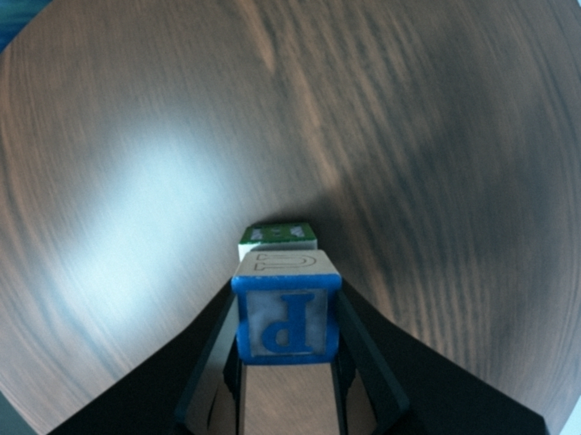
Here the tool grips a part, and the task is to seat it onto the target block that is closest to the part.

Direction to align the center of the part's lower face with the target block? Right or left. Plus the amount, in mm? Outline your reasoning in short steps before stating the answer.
Leading end at (285, 287), target block at (280, 277)
Gap along the axis ≈ 2.8 mm
Pushed straight on, it lands at (285, 284)
Its miss has a component of 4.6 px right
Scale that way ≈ 2.52 px/mm
Offset = 4.6 / 2.52 = 1.8 mm
Answer: left, 1.8 mm
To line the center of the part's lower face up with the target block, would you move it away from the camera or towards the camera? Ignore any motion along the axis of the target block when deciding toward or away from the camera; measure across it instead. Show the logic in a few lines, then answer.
Leading end at (285, 287), target block at (280, 277)
Gap along the axis ≈ 2.8 mm
Pushed straight on, it lands at (285, 284)
Its miss has a component of 7.6 px away from the camera
Scale that way ≈ 2.28 px/mm
Offset = 7.6 / 2.28 = 3.3 mm
Answer: towards
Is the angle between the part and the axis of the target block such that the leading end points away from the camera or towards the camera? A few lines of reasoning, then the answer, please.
If it were straight, the part would be seen about 26° from end-on
It's seen about 21° from end-on
Its tail end leans 26 - 21 = 5° towards the camera, so its leading end points away from the camera
Answer: away
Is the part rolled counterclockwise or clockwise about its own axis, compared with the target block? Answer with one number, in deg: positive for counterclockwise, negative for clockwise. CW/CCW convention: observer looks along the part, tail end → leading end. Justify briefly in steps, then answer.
Across its leading end, its midline runs from (246, 288) to (324, 286)
Matched to the target block, that would run from (246, 290) to (324, 284)
So it's rolled about 3° clockwise
Answer: -3
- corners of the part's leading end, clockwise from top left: (244, 250), (324, 249), (323, 320), (248, 322)
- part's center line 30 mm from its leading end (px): (287, 324)
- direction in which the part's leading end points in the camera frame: [-0.04, -0.11, 0.99]
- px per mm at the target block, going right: 2.5
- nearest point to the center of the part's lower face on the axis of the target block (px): (280, 280)
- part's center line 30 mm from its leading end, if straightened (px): (288, 331)
